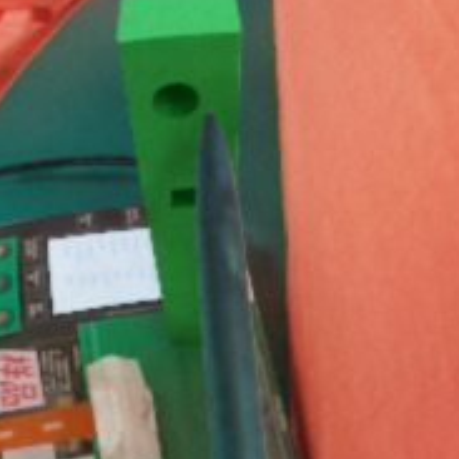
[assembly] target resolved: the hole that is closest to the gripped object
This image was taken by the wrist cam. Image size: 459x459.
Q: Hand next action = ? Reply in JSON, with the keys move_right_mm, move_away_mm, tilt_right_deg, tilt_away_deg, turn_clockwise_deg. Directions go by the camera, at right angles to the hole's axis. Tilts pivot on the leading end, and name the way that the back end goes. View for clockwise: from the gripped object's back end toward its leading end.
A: {"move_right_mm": -5.5, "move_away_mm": 0.8, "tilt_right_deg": 0, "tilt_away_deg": -3, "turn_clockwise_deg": 0}
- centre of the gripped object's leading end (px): (209, 115)
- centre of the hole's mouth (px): (175, 100)
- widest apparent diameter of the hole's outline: 49 px
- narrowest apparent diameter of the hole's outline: 34 px
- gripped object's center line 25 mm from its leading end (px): (218, 222)
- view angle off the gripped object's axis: 41 degrees
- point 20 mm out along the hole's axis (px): (178, 171)
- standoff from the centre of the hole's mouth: 6.4 mm
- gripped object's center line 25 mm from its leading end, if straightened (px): (219, 215)
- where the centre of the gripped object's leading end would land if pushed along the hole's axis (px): (207, 94)
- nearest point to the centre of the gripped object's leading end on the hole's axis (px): (176, 121)
